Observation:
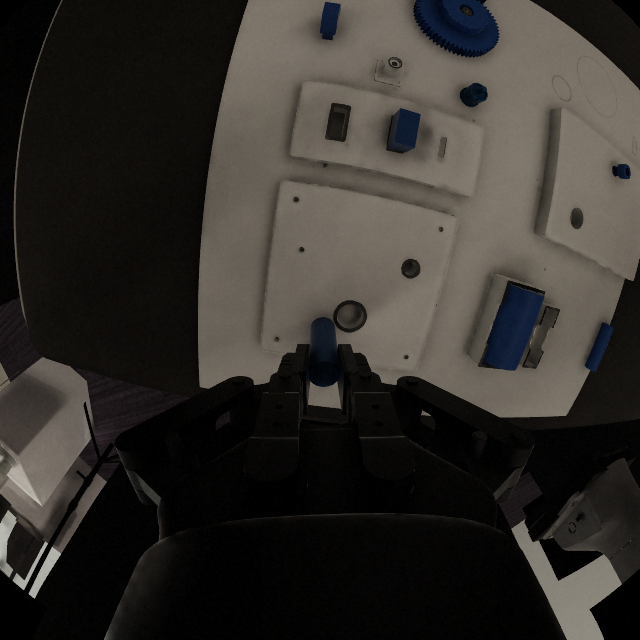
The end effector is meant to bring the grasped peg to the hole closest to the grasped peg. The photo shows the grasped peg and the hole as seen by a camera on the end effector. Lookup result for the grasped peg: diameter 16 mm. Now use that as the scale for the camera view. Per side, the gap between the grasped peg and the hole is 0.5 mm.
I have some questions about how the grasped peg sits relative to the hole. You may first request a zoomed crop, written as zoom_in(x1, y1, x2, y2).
zoom_in(270, 270, 420, 420)
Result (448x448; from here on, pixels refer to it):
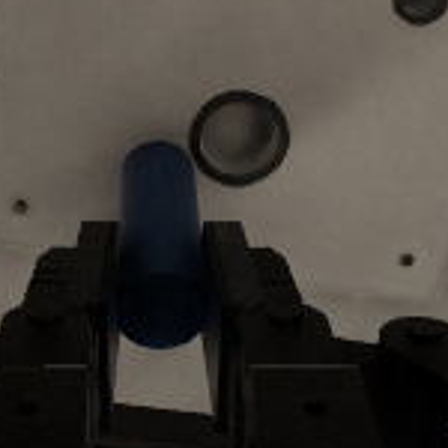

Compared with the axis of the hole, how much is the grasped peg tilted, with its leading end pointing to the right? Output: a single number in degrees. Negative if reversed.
1

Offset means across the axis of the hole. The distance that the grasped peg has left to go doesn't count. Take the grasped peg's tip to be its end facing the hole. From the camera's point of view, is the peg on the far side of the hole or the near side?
The far side

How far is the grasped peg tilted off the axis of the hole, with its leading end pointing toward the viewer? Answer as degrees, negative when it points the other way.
5

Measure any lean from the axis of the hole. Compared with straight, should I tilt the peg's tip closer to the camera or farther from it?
Farther from the camera.

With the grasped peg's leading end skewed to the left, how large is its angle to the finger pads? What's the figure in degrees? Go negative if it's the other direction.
0

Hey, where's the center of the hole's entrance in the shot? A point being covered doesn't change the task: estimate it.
(239, 140)

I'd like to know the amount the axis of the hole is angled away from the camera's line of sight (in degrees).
22 deg

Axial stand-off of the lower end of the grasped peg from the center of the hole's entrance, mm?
1 mm

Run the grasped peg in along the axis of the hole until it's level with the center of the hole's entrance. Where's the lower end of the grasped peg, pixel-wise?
(157, 170)
